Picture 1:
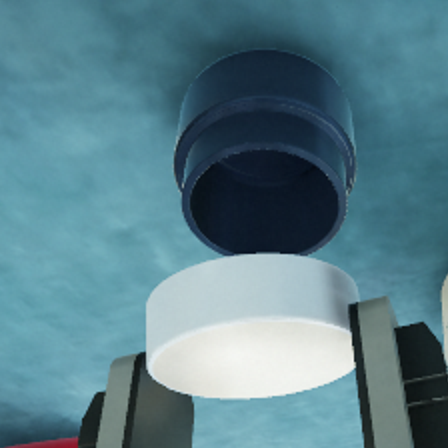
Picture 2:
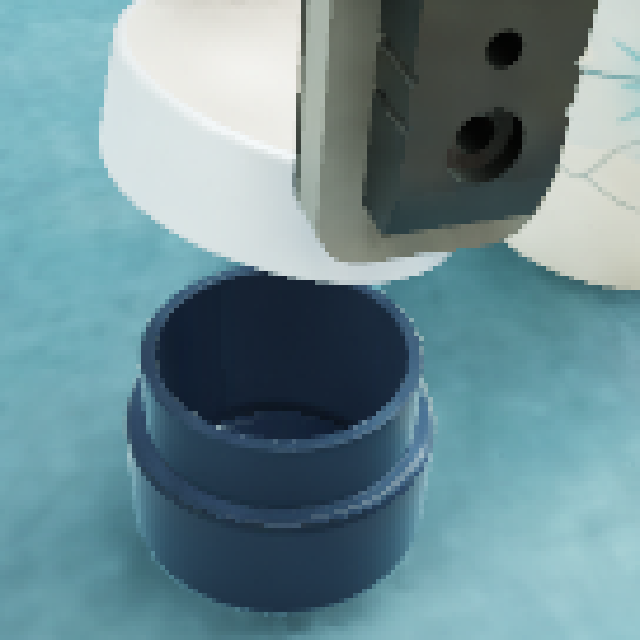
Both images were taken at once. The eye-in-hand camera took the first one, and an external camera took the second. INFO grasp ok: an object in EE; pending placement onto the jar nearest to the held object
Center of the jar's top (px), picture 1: x=264, y=209
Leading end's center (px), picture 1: x=253, y=305
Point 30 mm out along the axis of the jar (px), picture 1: x=262, y=320
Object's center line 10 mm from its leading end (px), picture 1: x=257, y=354
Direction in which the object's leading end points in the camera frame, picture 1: [-0.10, -0.89, 0.44]
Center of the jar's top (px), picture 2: x=282, y=348
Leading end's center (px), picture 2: x=285, y=175
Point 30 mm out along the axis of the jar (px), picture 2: x=287, y=139
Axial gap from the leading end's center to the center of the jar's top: 27 mm
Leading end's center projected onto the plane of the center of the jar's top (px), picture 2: x=281, y=357
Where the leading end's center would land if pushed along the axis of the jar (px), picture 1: x=256, y=209
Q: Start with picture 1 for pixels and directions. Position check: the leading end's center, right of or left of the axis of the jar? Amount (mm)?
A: 2 mm left
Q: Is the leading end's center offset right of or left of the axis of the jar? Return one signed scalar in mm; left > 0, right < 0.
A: 2
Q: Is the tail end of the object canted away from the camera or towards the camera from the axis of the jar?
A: Away
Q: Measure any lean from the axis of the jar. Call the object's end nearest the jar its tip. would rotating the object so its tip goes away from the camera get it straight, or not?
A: yes
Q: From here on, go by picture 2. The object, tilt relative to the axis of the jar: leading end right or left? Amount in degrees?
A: 12.6° left
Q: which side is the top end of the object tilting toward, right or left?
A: right
